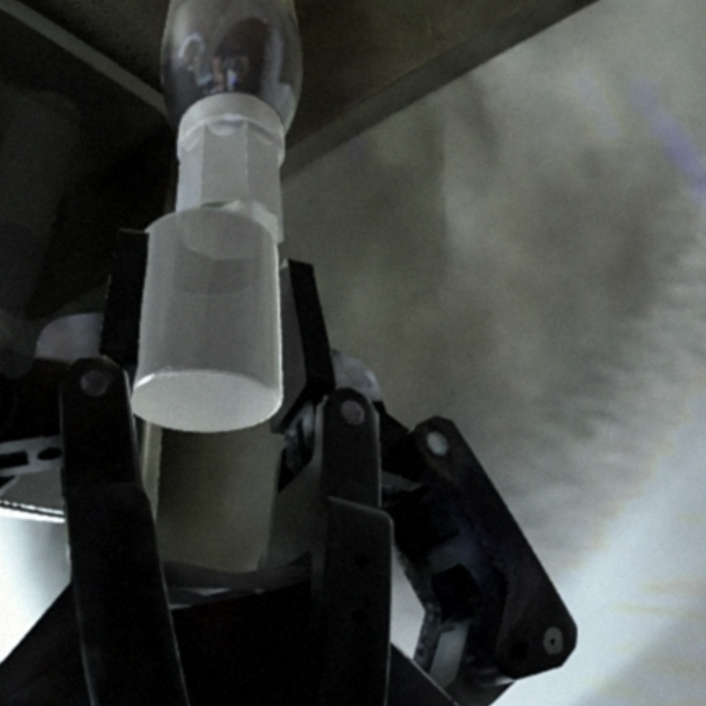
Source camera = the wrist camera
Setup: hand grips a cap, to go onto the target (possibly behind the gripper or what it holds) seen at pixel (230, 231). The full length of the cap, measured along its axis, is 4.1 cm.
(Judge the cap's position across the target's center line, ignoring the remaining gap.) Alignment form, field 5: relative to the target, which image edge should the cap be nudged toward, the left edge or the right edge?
Right edge

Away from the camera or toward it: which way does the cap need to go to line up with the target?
away

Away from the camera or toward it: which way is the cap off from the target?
toward

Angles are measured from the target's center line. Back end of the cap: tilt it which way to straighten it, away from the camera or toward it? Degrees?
Away from the camera, 6.6°

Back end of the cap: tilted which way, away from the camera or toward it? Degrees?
Toward the camera, 6.6°

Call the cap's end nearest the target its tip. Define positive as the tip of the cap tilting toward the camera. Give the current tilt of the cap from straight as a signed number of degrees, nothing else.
-6.6
